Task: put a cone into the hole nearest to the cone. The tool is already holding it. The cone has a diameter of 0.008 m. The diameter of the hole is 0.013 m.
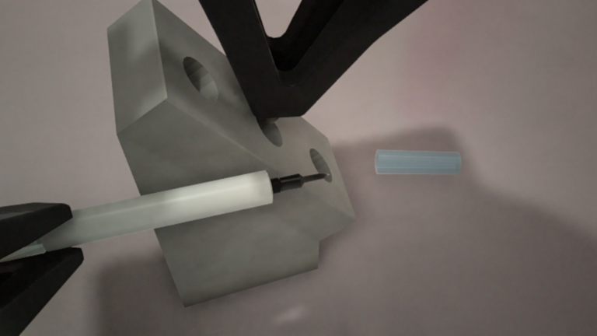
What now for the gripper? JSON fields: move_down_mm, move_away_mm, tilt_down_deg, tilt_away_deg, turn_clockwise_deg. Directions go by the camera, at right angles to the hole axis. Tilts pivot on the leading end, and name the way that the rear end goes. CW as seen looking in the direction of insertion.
{"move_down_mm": 4.3, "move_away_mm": -0.4, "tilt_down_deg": 7, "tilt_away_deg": 8, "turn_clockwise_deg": 0}
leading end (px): (264, 112)
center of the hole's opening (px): (269, 127)
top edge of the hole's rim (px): (256, 108)
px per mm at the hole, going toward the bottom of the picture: 3.5
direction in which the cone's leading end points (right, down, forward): [-0.69, 0.54, 0.47]
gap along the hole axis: 1.1 mm
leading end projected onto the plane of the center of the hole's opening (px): (261, 114)
